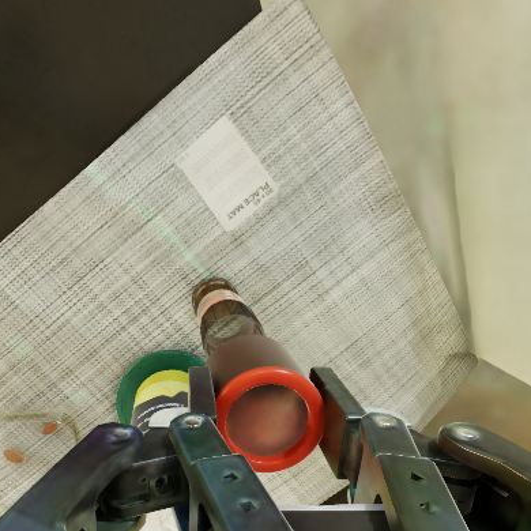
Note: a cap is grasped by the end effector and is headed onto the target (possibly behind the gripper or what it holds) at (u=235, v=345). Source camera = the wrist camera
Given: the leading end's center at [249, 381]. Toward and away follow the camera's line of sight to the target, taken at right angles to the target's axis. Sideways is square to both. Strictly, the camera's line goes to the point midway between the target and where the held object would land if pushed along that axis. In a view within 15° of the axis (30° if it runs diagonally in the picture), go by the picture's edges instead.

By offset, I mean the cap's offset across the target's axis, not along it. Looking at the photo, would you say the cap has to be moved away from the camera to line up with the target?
Yes
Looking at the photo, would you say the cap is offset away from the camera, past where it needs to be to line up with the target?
No
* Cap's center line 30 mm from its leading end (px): [262, 416]
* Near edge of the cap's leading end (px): [232, 337]
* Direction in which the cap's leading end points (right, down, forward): [-0.01, -0.32, 0.95]
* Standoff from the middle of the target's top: 57 mm
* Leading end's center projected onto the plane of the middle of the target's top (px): [232, 337]
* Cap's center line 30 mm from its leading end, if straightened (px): [263, 415]
